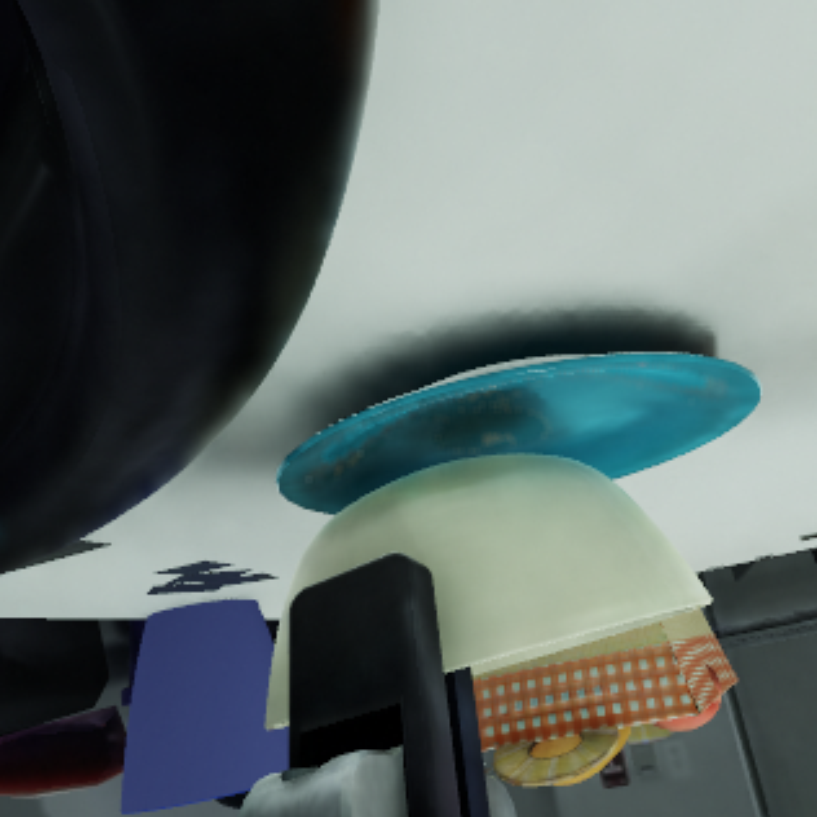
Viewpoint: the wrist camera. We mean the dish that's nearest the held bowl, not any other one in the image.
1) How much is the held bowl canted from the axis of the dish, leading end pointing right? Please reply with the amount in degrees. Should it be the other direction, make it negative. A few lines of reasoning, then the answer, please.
Leading end at (445, 482)
30 mm back along its center line: (485, 633)
If it were straight, that would be at (472, 636)
The difference has a component of 13.3 px right
At about 5.35 px/mm, that's 13.3 / 5.35 = 2.5 mm
Its tail end leans asin(2.5 / 30) = 5° that way, so its leading end points left
So: -5
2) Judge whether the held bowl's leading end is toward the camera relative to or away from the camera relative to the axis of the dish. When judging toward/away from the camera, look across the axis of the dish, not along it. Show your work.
Leading end at (445, 482), dish at (521, 456)
Gap along the axis ≈ 4.1 mm
Pushed straight in, it lands at (442, 463)
Its miss has a component of 8.1 px toward the camera
Scale that way ≈ 1.23 px/mm
Offset = 8.1 / 1.23 = 6.6 mm
So: Toward
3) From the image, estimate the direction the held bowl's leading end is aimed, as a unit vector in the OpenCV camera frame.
[-0.26, -0.91, 0.32]
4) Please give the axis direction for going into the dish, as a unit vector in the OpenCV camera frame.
[-0.18, -0.93, 0.31]
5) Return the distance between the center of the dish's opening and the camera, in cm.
16.6 cm
